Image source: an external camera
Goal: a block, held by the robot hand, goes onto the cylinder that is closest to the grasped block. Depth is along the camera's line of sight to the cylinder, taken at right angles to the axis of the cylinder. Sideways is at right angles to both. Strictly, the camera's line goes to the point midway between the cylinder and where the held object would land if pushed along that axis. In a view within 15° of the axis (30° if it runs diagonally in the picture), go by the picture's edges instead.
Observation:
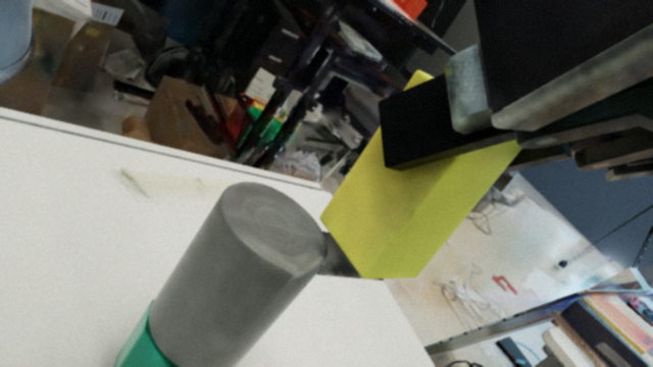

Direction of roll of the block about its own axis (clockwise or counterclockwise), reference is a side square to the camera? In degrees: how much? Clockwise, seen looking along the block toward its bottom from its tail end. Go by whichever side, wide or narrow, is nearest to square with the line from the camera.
clockwise, 32°
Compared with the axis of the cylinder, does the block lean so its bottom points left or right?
right
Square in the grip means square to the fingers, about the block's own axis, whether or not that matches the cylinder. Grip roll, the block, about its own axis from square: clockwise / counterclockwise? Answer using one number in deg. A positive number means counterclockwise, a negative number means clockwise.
-1
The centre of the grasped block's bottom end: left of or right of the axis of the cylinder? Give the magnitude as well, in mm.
right, 29.7 mm
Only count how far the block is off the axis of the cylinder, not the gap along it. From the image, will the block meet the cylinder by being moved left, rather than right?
Yes
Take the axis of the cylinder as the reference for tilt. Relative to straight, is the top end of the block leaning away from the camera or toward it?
It leans 2 degrees away from the camera.
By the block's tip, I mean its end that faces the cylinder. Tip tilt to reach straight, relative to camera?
2° away from the camera.
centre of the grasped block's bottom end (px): [367, 248]
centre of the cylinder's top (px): [276, 225]
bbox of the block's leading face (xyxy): [317, 218, 416, 280]
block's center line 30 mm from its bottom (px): [416, 182]
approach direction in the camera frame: [-0.55, 0.72, 0.41]
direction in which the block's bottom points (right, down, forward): [-0.50, 0.78, 0.38]
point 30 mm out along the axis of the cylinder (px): [323, 162]
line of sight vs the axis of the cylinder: 57°
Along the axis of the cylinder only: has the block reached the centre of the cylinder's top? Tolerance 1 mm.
no
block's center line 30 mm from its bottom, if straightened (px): [421, 187]
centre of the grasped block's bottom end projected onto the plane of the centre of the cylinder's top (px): [348, 269]
